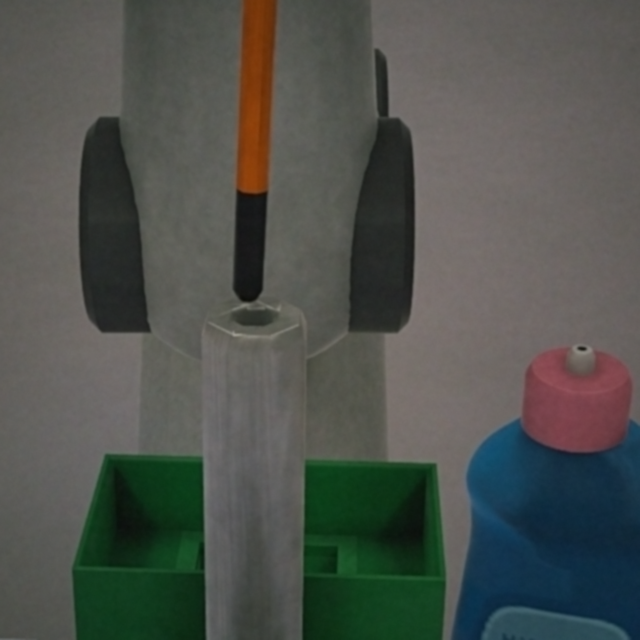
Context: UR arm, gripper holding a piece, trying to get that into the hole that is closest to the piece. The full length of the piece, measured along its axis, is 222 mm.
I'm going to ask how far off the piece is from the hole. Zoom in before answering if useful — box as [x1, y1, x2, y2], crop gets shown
[180, 170, 340, 330]
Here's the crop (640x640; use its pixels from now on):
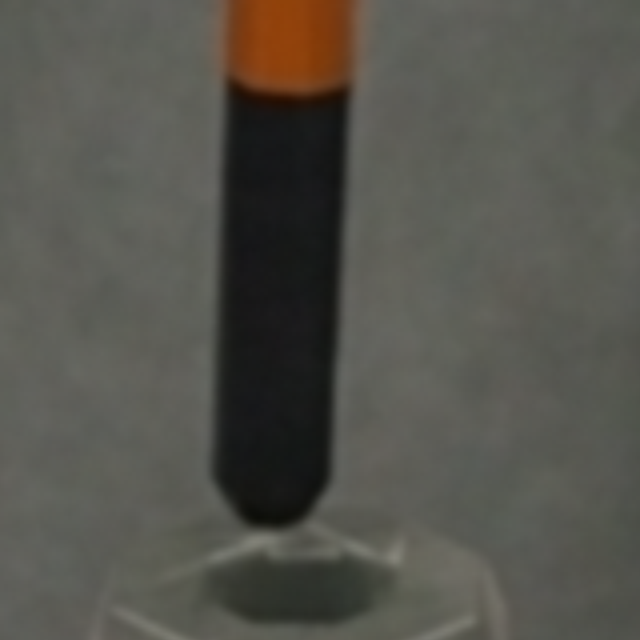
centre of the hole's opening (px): (298, 580)
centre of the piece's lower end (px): (271, 517)
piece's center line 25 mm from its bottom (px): (287, 114)
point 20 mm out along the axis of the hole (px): (298, 262)
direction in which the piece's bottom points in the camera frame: [-0.06, 0.90, 0.43]
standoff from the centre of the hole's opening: 3.0 mm
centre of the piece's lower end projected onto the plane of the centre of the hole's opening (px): (271, 565)
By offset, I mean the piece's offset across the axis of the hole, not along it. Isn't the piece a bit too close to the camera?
No
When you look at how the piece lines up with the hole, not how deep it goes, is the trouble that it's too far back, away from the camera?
Yes
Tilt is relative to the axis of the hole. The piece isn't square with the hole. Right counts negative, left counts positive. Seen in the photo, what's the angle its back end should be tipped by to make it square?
2°
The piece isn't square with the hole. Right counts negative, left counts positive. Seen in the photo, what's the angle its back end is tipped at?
-2°
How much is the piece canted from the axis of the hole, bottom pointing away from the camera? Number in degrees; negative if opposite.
-1
